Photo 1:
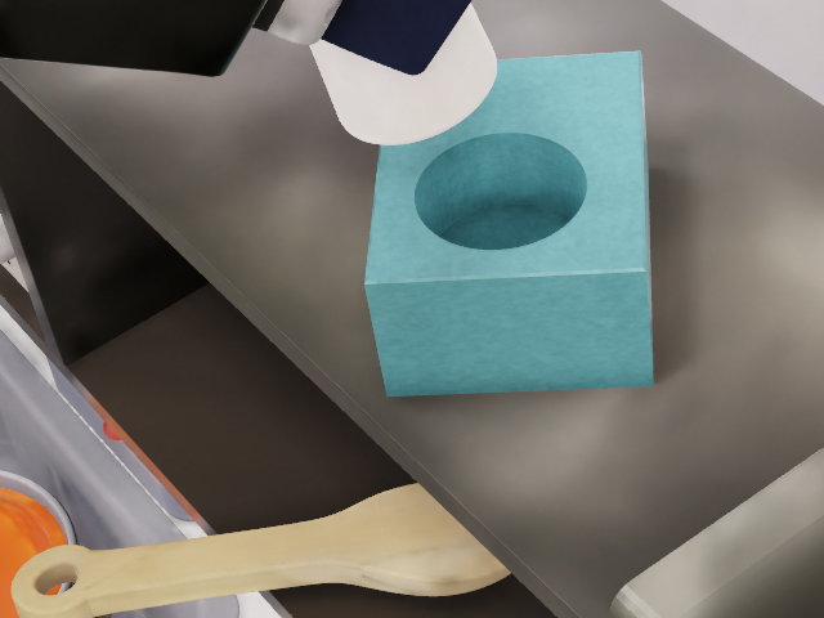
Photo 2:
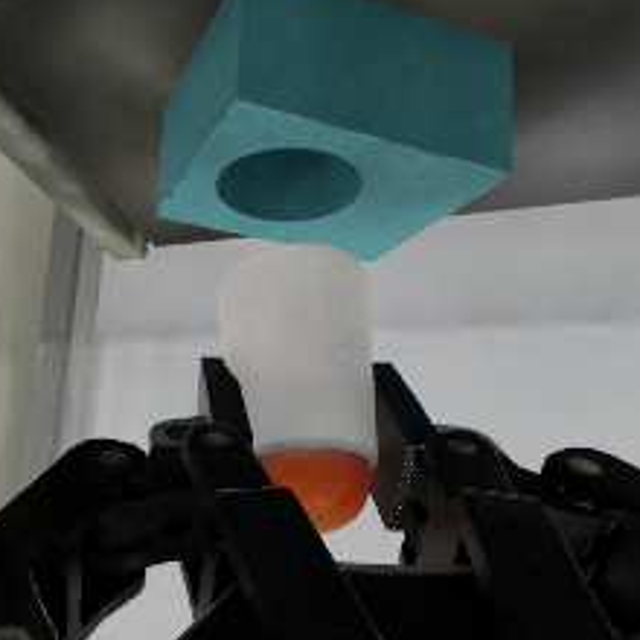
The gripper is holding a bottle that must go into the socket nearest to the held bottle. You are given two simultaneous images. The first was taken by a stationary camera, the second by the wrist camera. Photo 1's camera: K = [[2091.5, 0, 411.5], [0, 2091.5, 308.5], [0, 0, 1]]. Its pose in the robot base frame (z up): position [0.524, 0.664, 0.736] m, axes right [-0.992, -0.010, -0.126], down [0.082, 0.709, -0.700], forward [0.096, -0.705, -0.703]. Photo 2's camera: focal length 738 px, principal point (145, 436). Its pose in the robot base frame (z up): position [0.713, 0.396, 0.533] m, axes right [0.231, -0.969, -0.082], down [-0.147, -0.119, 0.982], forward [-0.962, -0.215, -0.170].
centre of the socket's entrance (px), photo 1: (500, 189)
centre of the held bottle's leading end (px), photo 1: (419, 91)
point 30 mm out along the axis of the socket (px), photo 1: (486, 81)
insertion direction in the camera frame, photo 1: [0.13, 0.70, 0.70]
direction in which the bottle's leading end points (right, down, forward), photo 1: [0.33, 0.68, 0.66]
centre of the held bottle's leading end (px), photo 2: (291, 284)
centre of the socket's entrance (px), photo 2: (287, 188)
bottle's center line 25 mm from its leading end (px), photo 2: (297, 381)
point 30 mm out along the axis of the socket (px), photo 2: (281, 297)
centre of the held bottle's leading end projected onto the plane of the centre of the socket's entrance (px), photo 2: (297, 158)
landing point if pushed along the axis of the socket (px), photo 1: (437, 206)
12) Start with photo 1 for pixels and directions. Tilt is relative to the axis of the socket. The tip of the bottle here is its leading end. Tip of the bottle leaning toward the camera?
Yes
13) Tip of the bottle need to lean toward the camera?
No
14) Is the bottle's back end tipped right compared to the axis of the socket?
no
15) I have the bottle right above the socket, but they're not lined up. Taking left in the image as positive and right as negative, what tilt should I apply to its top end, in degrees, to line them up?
-12°
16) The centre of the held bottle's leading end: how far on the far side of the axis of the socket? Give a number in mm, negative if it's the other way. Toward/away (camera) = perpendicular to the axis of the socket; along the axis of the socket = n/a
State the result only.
-2.4
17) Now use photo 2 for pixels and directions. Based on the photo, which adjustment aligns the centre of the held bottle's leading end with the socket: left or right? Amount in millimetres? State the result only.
2.0 mm left
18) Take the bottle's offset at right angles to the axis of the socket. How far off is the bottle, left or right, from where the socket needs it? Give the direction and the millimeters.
2.0 mm right
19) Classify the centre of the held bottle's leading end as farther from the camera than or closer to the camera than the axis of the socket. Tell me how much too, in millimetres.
14.0 mm closer
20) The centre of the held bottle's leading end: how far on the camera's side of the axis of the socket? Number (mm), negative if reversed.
14.0
